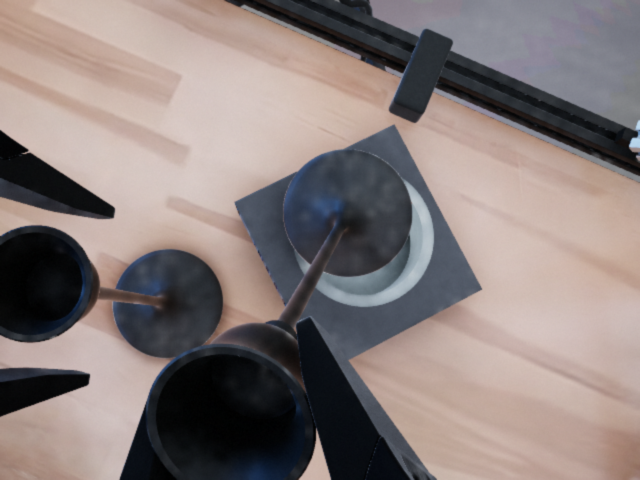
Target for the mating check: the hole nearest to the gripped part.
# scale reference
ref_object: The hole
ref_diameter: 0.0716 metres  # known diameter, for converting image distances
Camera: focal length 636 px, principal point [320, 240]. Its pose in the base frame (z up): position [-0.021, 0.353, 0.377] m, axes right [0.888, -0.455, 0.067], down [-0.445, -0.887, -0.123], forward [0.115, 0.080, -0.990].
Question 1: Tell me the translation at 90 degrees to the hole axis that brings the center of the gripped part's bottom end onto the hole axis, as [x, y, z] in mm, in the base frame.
[9.1, -12.3, 0.0]

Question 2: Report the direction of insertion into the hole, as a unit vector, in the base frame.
[0.00, 0.00, -1.00]

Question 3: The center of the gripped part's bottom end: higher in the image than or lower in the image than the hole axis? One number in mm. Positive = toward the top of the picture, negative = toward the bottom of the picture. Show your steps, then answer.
Leading end at [347, 213], hole at [363, 235]
Gap along the axis ≈ 36.9 mm
Pushed straight in, it lands at [340, 223]
Its miss has a component of 11.4 px toward the top of the picture
Scale that way ≈ 1.66 px/mm
Offset = 11.4 / 1.66 = 6.9 mm
Final answer: 6.9

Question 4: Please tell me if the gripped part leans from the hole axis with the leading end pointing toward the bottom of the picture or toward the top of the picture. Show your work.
Leading end at [347, 213]
50 mm back along its center line: [336, 232]
If it were straight, that would be at [359, 195]
The difference has a component of 35.7 px toward the bottom of the picture
At about 2.14 px/mm, that's 35.7 / 2.14 = 16.7 mm
Its back end leans asin(16.7 / 50) = 20° that way, so its leading end points toward the top of the picture
Final answer: Up

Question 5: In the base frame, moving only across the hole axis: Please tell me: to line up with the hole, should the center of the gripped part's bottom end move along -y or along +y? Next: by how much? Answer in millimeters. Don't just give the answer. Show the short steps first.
Move right ≈ 13.7 mm, along [0.89, -0.46, 0.00]
Move toward the bottom of the picture ≈ 6.8 mm, along [-0.46, -0.89, 0.00]
y: 13.7 × -0.46 + 6.8 × -0.89 = -12.4 mm
Final answer: 12.4 mm -y

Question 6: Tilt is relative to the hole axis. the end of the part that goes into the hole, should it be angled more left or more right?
left

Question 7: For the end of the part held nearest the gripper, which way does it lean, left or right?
left

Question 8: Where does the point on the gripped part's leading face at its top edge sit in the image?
[344, 148]

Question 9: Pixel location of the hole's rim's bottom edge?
[364, 295]

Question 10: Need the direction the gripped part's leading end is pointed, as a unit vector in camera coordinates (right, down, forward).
[0.14, -0.22, 0.97]
